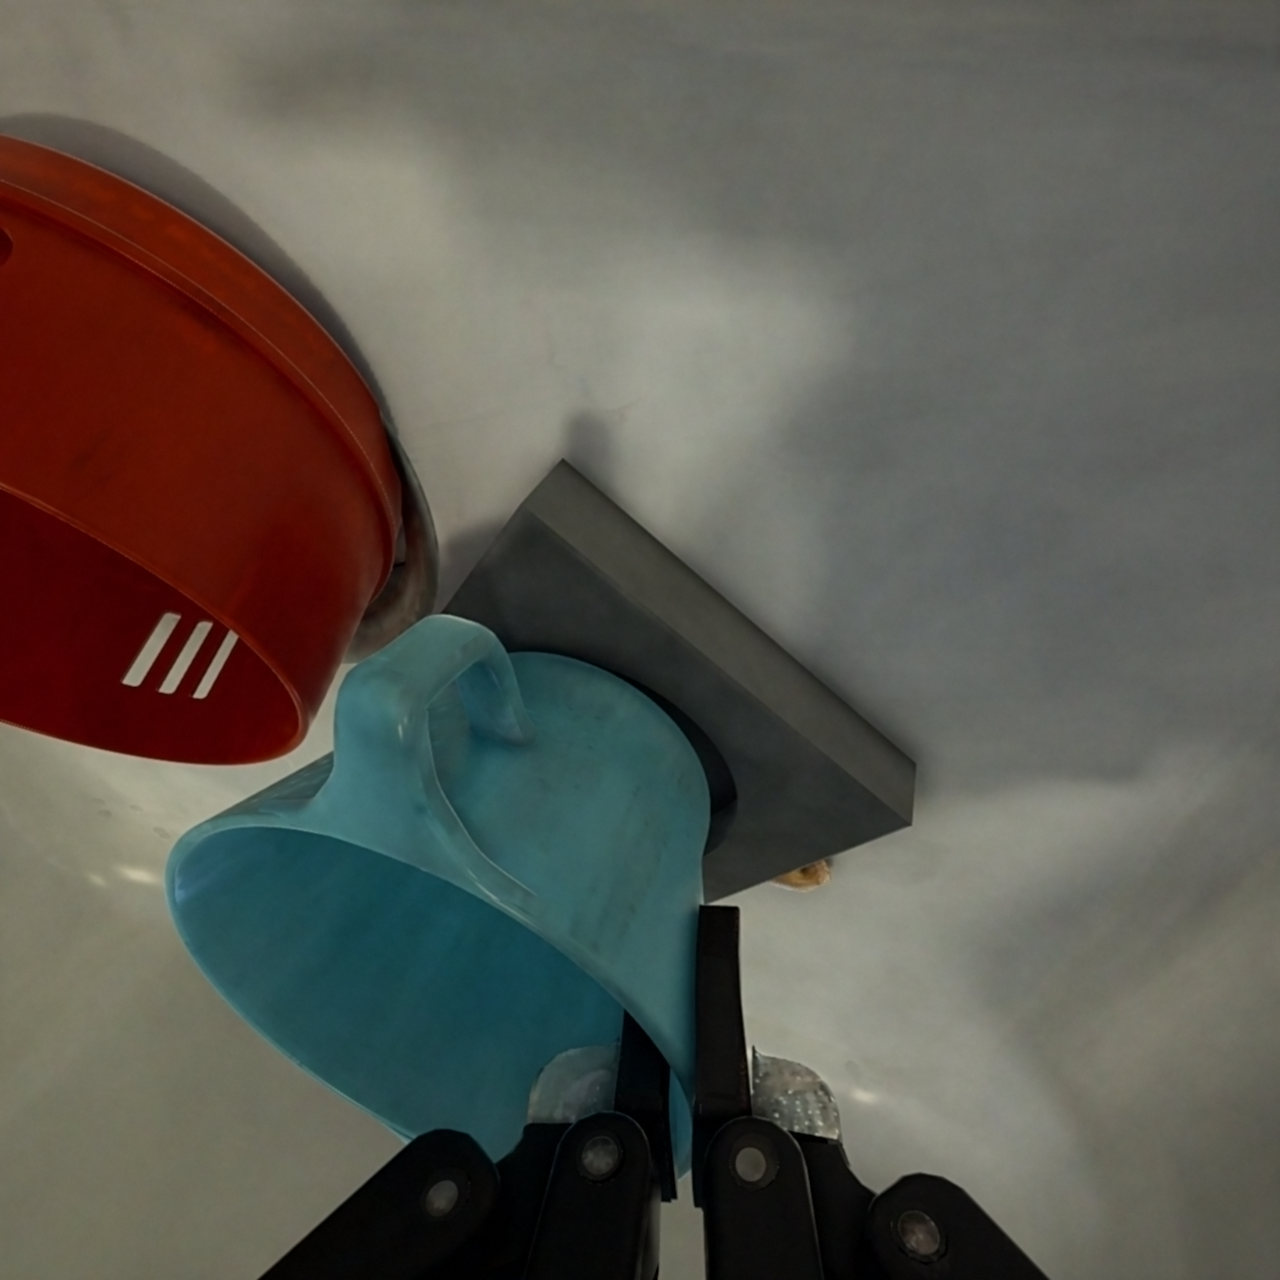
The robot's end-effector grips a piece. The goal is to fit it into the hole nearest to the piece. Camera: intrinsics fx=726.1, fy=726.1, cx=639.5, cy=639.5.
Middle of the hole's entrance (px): (590, 771)
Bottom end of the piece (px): (572, 767)
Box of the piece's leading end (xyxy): [447, 648, 708, 866]
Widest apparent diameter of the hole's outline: 303 px
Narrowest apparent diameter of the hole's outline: 178 px
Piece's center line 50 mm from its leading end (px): (463, 952)
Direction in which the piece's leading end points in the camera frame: [0.32, -0.54, 0.78]
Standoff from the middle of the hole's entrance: 4.3 mm
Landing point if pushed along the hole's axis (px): (579, 753)

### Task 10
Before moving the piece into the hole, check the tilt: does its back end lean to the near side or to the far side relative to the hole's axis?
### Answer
Near side

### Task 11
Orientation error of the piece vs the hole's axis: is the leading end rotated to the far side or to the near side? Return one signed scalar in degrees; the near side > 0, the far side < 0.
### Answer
-6

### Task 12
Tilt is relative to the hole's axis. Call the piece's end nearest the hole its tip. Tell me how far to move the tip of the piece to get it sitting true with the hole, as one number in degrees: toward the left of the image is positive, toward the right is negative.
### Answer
2°

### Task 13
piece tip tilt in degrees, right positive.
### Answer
2

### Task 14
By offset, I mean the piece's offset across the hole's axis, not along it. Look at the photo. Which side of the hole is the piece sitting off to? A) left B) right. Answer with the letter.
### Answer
A

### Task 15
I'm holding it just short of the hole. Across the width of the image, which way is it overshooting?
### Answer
To the left.

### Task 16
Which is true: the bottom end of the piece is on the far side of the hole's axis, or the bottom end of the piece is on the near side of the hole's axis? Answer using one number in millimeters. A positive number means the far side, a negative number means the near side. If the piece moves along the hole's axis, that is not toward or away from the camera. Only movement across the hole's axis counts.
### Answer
-4.5

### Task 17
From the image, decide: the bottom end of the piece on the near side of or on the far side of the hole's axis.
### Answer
Near side
